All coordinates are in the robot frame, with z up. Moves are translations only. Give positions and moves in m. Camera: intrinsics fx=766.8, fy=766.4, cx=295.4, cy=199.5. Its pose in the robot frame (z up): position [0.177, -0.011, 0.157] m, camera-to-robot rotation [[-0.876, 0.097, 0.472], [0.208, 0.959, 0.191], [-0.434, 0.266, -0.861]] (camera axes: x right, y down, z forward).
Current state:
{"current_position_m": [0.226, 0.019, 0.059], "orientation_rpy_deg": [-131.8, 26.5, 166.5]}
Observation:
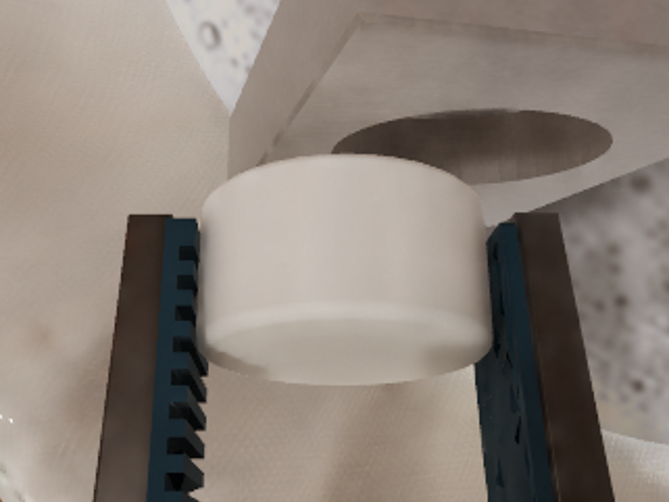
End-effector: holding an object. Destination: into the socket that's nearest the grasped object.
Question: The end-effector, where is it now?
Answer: [0.226, 0.019, 0.059]
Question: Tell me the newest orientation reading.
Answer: [-131.8, 26.5, 166.5]
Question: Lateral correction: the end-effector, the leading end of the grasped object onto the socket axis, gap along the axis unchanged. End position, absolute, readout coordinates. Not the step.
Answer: [0.210, 0.024, 0.048]
